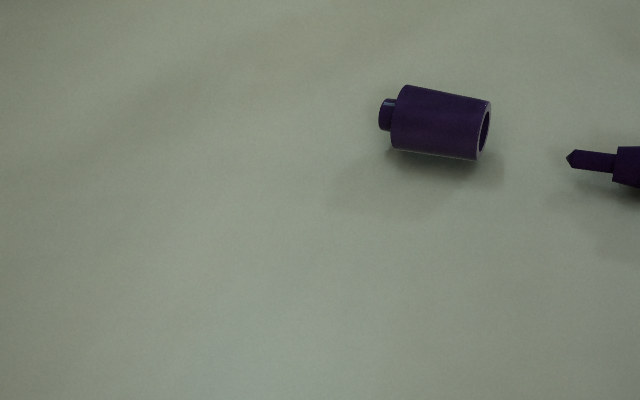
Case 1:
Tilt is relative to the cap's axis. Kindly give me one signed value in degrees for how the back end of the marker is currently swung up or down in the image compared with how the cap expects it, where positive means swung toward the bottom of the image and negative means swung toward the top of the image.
-3.2°
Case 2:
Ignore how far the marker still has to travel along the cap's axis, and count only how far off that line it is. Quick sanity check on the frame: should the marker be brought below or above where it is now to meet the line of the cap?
Above
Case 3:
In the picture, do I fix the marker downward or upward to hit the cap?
Fix it upward in the picture.
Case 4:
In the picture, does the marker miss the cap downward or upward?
It misses downward in the picture.
